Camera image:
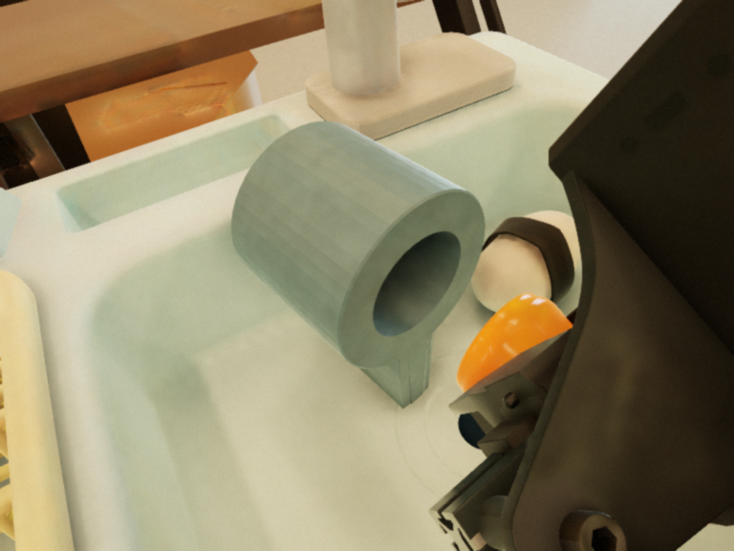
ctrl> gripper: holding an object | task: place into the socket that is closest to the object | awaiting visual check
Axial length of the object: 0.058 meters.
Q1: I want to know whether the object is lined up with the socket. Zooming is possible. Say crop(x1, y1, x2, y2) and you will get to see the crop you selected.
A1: crop(280, 170, 530, 420)
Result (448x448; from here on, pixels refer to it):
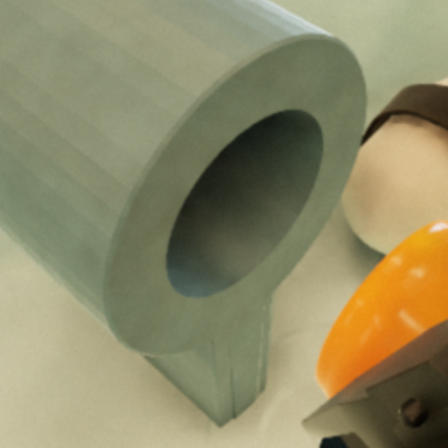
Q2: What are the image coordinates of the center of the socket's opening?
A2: (248, 206)
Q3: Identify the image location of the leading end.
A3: (379, 299)
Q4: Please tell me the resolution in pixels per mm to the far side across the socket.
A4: 3.0
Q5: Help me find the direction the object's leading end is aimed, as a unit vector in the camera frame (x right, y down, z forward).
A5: [-0.67, -0.55, 0.51]
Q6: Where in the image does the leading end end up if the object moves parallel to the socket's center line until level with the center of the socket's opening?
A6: (252, 208)
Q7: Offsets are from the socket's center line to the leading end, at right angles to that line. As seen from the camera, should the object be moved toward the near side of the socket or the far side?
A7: near
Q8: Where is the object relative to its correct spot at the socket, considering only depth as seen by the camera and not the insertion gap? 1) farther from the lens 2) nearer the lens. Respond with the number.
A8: 1
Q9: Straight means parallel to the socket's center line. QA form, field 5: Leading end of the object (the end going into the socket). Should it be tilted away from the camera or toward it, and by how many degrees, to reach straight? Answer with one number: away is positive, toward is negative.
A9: 3°
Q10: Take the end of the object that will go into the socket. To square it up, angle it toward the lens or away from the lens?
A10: Away from the lens
